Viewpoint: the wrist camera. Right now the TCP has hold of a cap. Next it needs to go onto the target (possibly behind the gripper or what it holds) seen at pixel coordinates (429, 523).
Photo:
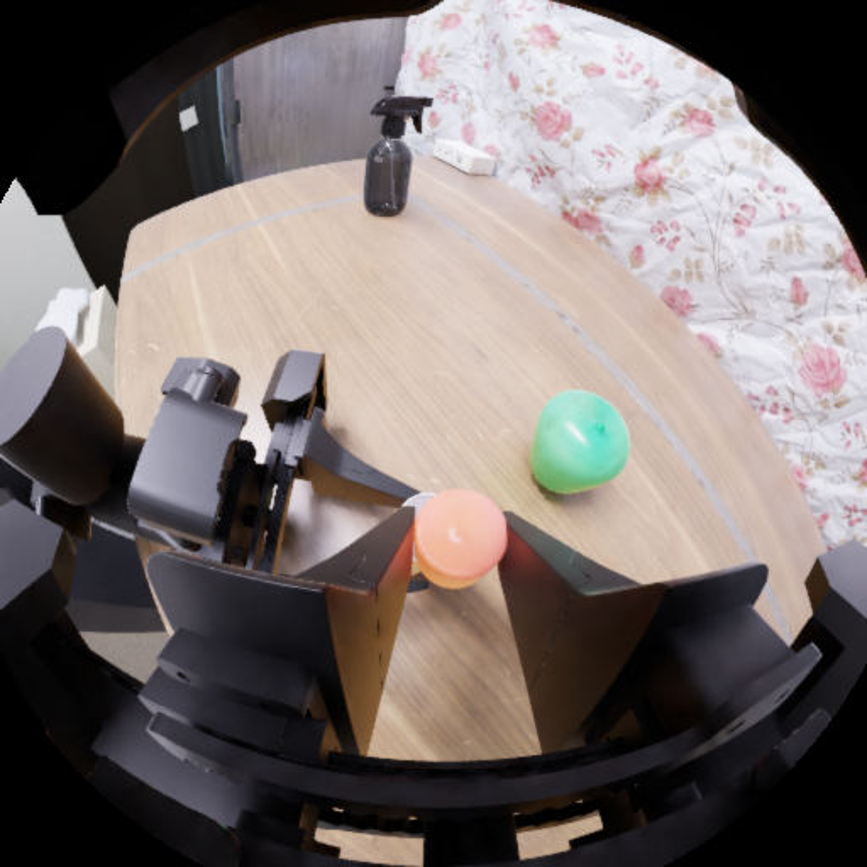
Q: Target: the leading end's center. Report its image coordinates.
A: x=454, y=550
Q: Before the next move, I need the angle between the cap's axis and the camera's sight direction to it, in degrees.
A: 13
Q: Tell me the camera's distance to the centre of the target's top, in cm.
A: 13.0 cm
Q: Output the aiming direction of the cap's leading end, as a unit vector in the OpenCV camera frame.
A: [-0.03, 0.53, 0.85]
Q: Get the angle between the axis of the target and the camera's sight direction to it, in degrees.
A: 16
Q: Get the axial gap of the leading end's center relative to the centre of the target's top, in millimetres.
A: 10.1
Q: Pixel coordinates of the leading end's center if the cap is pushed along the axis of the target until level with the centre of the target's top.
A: x=448, y=554
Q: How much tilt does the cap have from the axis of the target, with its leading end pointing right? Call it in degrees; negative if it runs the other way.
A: 8
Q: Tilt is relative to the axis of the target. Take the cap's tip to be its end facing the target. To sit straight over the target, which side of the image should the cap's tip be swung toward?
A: Left
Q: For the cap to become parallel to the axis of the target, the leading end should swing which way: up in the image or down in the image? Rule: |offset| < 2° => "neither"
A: Up
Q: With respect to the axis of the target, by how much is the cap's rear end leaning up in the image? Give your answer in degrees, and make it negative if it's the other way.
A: 3
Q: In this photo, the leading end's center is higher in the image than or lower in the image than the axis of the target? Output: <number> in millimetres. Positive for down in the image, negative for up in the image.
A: 11.9
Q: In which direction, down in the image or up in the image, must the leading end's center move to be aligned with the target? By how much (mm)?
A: 11.9 mm up
